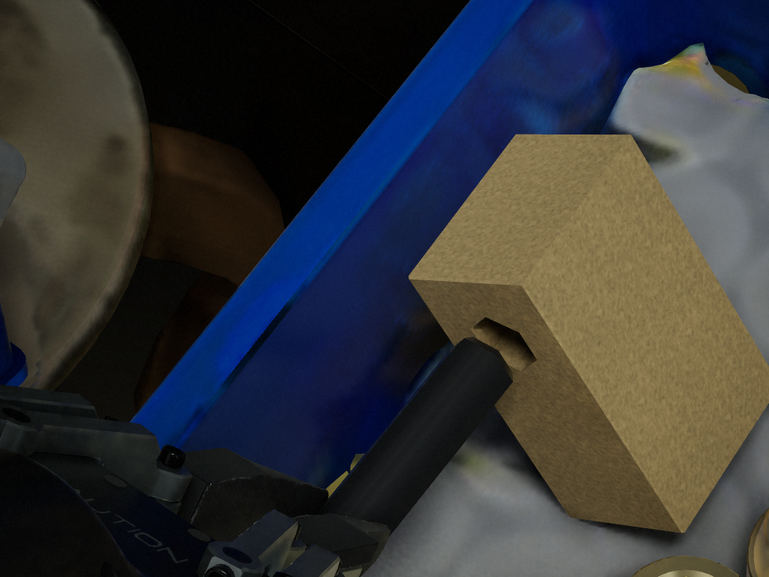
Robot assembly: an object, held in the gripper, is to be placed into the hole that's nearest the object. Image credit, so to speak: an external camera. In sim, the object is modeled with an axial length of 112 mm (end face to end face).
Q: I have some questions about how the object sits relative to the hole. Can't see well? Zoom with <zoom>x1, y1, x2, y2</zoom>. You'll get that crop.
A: <zoom>330, 270, 630, 570</zoom>
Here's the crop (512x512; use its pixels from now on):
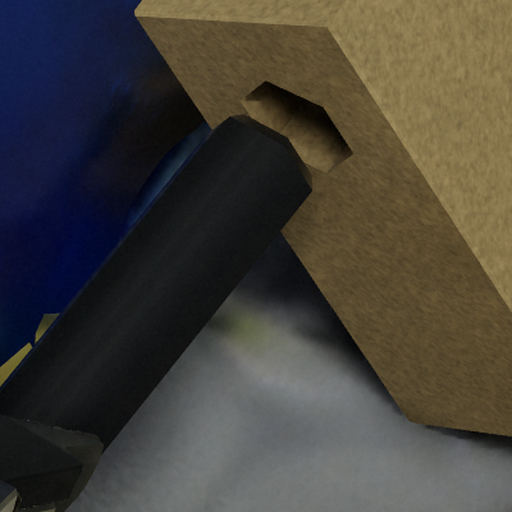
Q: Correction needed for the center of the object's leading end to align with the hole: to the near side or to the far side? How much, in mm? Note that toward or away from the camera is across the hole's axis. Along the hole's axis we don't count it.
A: 1.1 mm to the far side
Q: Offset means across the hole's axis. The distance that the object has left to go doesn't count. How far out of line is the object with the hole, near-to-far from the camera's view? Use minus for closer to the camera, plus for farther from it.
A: -1.1 mm
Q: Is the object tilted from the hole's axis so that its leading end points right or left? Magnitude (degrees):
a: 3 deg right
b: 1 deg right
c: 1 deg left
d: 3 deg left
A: a
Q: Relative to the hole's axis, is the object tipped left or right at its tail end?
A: Left
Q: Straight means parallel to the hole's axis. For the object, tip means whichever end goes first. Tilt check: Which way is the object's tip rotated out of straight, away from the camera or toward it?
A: The tip is rotated 2° toward the camera.
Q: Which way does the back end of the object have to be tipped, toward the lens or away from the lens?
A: Toward the lens
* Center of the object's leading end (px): x=268, y=151
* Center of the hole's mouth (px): x=296, y=127
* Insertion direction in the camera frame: [0.53, -0.70, 0.47]
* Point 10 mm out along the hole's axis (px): x=257, y=180
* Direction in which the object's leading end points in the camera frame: [0.58, -0.69, 0.43]
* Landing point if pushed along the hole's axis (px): x=291, y=119
